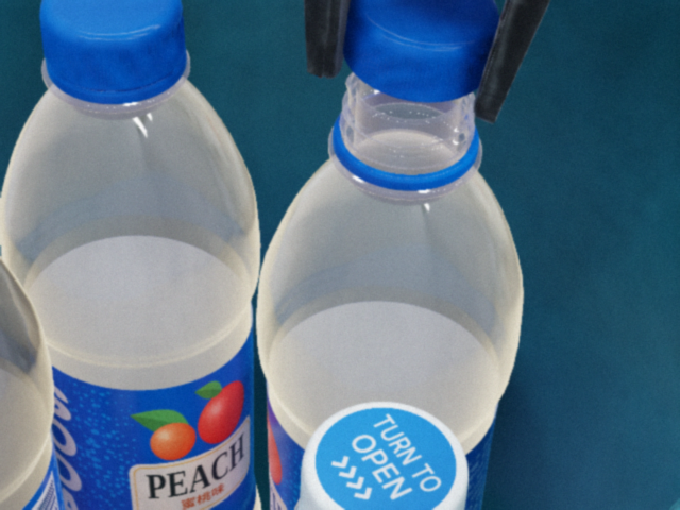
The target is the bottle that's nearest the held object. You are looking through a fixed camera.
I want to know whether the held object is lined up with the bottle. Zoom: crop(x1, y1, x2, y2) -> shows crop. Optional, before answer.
crop(290, 0, 540, 250)
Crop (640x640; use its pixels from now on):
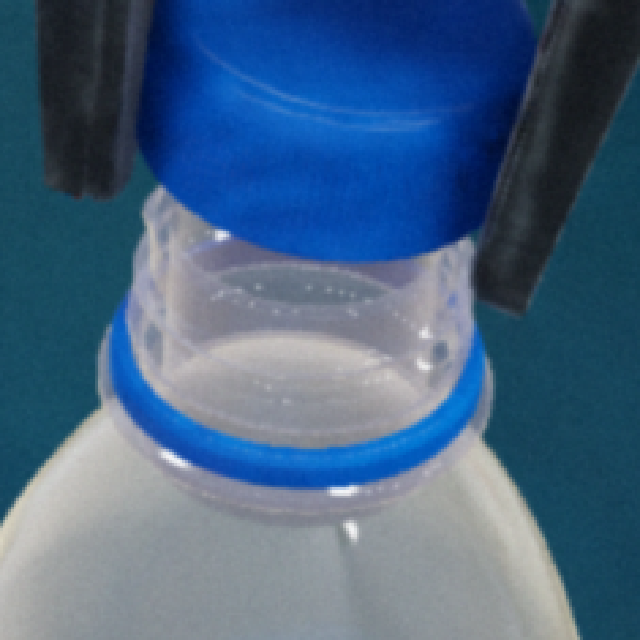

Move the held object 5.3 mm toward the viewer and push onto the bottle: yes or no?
No. Swing the held object's upper end 5° to the left and 3° away from the viewer, pivoting on its lower end. Then make that move, and slide it straight on.
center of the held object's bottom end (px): [324, 138]
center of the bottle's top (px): [308, 219]
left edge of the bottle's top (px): [150, 206]
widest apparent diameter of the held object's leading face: 384 px
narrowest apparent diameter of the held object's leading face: 238 px
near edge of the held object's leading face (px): [313, 261]
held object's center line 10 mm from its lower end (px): [344, 36]
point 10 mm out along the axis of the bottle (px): [317, 114]
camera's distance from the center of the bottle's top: 28.9 cm
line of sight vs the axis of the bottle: 54°
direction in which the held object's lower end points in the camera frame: [-0.11, 0.68, 0.72]
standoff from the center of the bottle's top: 4.1 mm
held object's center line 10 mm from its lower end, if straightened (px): [333, 31]
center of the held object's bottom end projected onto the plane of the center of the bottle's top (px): [320, 180]
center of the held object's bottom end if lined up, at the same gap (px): [312, 176]
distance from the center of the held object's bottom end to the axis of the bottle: 5.3 mm
